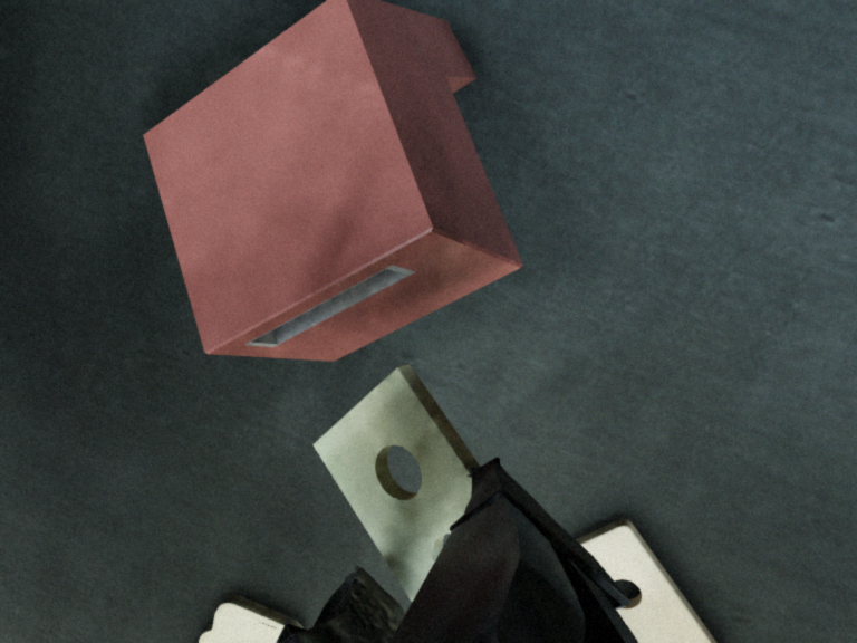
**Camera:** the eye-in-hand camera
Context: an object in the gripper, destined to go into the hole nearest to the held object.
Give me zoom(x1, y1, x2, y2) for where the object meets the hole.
zoom(130, 210, 560, 640)
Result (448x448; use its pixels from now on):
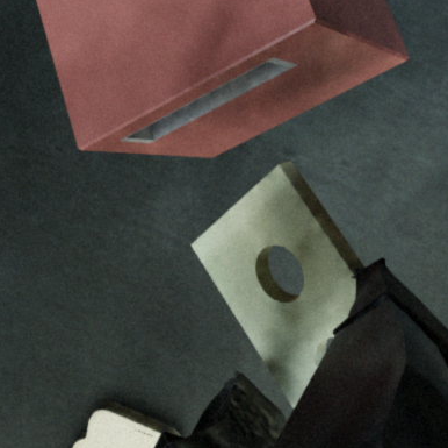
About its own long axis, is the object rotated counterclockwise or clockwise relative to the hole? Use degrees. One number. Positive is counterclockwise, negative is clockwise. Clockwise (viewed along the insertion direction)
14
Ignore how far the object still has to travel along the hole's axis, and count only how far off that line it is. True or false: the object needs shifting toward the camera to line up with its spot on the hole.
True
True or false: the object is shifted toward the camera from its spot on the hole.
False
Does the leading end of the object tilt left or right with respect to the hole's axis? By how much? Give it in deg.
left, 14°
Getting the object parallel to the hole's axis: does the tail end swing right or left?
left
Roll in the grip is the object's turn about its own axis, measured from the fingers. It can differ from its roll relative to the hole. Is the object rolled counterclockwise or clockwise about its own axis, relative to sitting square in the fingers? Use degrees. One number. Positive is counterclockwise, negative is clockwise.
13
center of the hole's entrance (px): (206, 103)
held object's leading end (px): (238, 203)
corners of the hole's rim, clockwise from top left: (126, 137), (267, 61), (290, 67), (153, 140)
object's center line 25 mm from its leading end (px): (310, 314)
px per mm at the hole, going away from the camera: 1.6
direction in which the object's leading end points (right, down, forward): [-0.56, -0.80, 0.22]
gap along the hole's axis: 20.5 mm
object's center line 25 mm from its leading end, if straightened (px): (280, 329)
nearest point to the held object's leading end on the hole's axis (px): (239, 201)
